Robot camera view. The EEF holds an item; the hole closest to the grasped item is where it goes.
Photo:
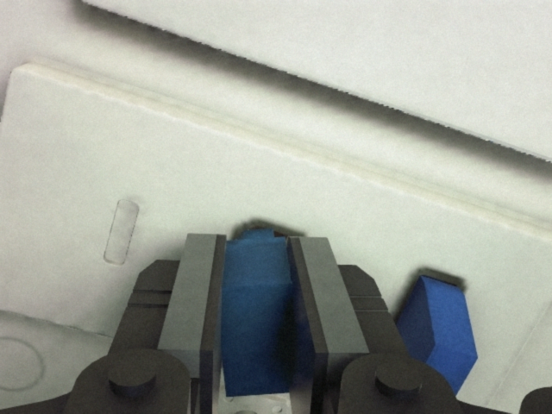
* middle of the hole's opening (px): (256, 273)
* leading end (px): (255, 266)
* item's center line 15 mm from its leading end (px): (256, 305)
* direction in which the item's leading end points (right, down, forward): [-0.05, -0.37, 0.93]
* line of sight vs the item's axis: 27 degrees
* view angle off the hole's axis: 29 degrees
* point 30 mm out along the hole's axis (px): (259, 366)
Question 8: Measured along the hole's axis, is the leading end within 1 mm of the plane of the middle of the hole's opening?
yes
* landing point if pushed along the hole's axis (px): (255, 265)
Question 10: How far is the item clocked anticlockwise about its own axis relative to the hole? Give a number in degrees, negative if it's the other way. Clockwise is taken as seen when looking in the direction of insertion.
22
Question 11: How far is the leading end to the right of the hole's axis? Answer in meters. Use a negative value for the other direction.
0.000
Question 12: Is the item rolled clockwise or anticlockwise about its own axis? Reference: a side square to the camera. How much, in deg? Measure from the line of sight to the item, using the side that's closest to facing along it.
2 degrees anticlockwise
